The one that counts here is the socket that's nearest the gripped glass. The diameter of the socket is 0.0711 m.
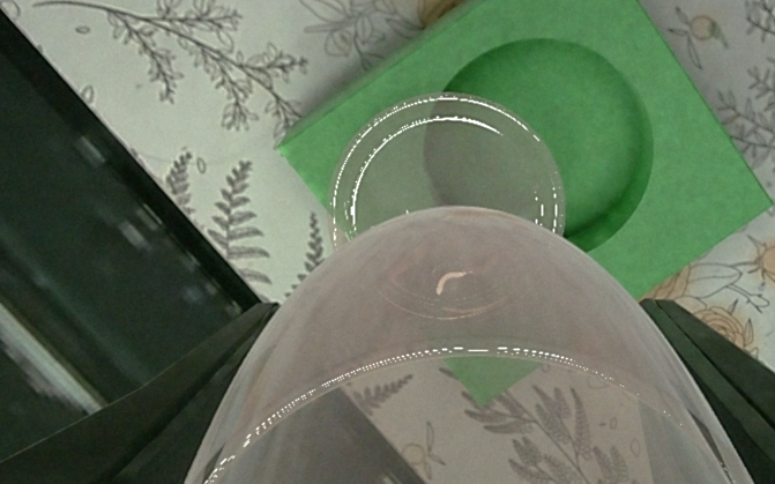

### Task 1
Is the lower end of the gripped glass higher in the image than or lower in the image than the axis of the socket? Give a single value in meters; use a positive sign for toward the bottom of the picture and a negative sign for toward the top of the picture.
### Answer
0.0139
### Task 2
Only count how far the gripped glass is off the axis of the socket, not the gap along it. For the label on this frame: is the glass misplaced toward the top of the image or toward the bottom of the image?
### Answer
Bottom
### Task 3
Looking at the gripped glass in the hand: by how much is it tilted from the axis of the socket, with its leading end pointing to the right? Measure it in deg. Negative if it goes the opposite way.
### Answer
1
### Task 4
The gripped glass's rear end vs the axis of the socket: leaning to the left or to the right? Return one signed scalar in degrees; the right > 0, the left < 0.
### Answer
-1
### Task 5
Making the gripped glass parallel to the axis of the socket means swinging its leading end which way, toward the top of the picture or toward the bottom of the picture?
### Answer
up
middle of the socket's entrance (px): (539, 153)
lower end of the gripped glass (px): (447, 210)
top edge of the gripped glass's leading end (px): (445, 92)
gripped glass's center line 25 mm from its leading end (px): (447, 226)
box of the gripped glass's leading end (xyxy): [328, 92, 564, 326]
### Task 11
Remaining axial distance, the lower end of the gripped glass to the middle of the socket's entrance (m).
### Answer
Hard to tell from nearly end-on: roughly 0.0000 to 0.0270 m. A side view would settle it.
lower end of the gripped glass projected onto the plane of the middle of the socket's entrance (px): (446, 199)
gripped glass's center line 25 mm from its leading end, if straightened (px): (449, 236)
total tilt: 7°
